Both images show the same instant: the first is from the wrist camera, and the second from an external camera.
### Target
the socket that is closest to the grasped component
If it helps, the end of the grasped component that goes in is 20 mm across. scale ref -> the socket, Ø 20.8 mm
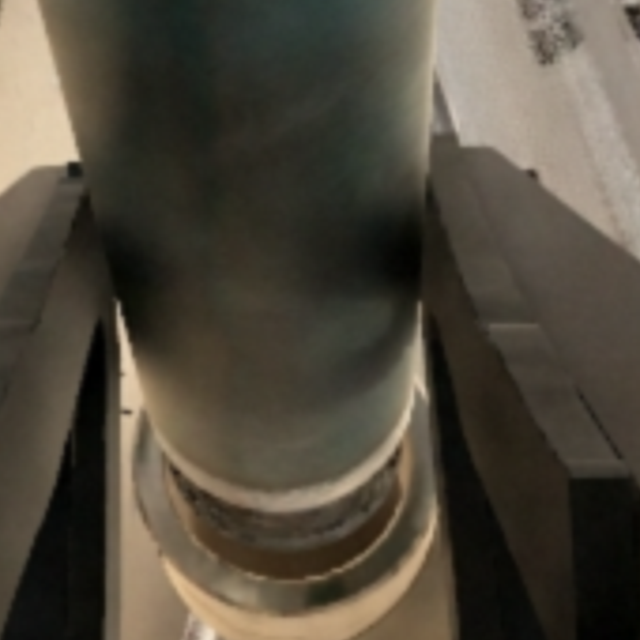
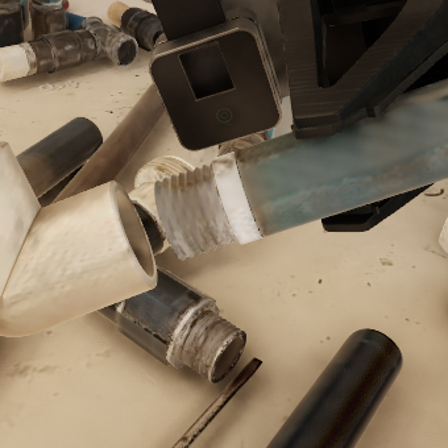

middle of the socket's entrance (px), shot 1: (286,456)
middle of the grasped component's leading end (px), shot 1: (283,435)
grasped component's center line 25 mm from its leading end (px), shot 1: (273,334)
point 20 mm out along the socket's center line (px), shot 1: (279,406)
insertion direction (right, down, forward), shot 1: [0.10, 0.35, 0.93]
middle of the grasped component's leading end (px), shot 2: (169,220)
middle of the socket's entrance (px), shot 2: (135,233)
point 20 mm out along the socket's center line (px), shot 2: (214,203)
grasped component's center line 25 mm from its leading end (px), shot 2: (270,187)
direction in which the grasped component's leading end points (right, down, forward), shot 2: [-0.94, 0.31, 0.12]
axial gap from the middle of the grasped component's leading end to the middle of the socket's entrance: 8.7 mm
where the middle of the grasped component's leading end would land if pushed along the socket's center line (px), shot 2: (135,233)
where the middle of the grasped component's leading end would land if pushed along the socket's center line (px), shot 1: (286,456)

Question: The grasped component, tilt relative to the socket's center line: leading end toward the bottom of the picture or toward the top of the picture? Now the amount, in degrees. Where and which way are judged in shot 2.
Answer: 3° up

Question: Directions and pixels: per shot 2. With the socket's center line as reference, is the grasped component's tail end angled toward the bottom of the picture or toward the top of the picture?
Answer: down

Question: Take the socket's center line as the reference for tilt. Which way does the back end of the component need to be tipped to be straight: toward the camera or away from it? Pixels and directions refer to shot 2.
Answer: The back end needs to be tipped away from the camera.

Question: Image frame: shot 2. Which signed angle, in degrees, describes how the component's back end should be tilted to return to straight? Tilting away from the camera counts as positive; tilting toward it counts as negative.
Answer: +5°
